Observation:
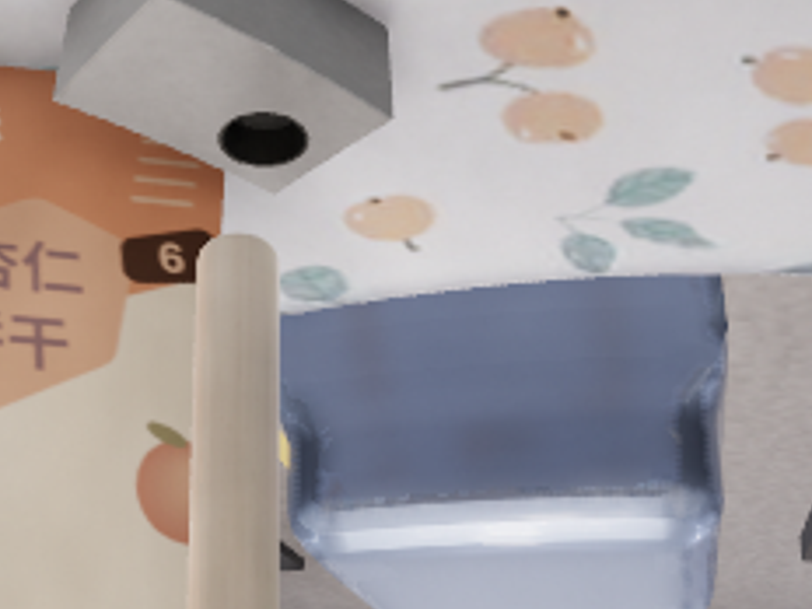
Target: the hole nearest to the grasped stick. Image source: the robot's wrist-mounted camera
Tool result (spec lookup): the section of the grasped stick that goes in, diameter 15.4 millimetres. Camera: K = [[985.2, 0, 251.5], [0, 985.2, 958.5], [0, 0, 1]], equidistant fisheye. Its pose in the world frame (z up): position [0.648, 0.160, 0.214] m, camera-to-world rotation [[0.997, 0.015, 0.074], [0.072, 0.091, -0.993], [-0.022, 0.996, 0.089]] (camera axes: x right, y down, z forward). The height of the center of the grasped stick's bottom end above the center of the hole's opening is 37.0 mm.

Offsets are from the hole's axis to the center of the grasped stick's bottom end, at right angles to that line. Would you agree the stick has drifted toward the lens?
Yes

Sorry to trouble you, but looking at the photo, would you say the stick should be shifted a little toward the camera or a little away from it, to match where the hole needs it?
away

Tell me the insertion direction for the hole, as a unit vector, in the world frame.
[0.00, 0.00, -1.00]

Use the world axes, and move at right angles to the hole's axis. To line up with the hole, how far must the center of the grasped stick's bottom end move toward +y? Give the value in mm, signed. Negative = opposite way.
-7.2

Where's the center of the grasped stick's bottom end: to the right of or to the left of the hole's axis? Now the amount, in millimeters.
Left, 4.3 mm

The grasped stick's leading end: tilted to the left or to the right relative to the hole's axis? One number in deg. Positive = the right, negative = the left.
-1

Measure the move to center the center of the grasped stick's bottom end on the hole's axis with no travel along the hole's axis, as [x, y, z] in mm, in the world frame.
[4.7, -7.2, 0.0]

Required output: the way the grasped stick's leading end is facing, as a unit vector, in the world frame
[-0.01, -0.11, -0.99]

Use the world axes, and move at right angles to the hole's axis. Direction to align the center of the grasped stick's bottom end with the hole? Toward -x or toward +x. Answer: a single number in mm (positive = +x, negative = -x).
4.7

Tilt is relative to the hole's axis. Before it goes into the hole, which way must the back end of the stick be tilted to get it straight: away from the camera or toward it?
The back end must be tilted 6° away from the camera.

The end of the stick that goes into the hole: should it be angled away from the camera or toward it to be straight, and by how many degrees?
Toward the camera, 6°
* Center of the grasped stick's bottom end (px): x=238, y=247
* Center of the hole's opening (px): x=263, y=140
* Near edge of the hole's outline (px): x=264, y=114
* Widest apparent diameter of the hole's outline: 83 px
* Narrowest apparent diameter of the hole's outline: 50 px
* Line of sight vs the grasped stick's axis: 48 degrees
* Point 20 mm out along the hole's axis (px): x=261, y=206
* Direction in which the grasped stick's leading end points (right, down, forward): [0.01, -1.00, 0.02]
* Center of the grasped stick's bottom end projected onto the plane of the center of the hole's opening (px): x=243, y=118
